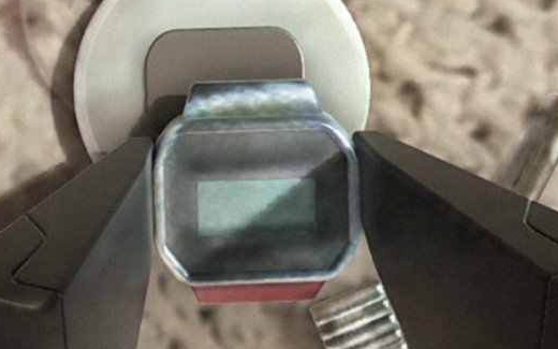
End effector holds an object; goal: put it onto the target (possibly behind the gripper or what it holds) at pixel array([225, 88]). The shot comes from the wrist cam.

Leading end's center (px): [252, 187]
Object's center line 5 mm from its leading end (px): [255, 197]
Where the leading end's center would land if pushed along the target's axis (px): [248, 175]
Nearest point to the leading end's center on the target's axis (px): [227, 95]
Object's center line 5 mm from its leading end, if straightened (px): [255, 197]
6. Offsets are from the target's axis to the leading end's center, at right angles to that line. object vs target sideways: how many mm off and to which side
4.4 mm, right
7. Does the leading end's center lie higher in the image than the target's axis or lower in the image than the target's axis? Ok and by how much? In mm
Lower, 16.3 mm
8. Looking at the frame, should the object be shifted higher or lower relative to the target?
Higher
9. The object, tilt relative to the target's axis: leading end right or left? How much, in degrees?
0°
